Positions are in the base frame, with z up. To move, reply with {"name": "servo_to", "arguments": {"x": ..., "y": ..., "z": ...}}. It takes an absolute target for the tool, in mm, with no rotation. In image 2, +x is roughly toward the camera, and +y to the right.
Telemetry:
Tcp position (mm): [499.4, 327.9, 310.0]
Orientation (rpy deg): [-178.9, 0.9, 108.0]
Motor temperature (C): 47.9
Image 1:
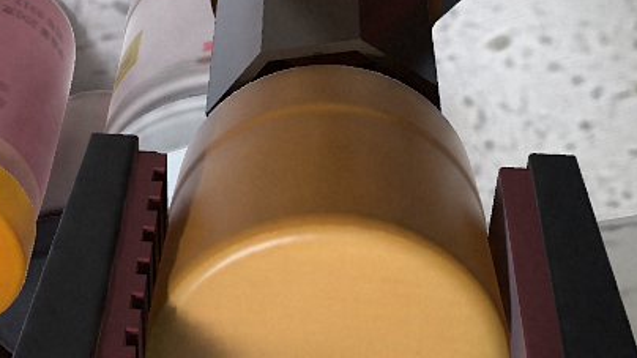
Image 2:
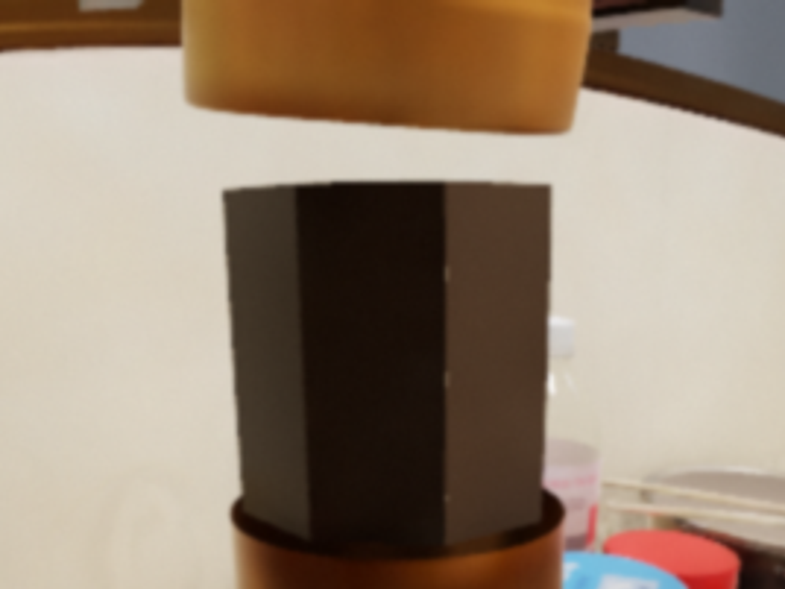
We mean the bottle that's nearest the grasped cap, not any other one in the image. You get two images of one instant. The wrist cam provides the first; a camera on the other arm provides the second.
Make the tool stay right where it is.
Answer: {"name": "servo_to", "arguments": {"x": 499.4, "y": 327.9, "z": 310.0}}
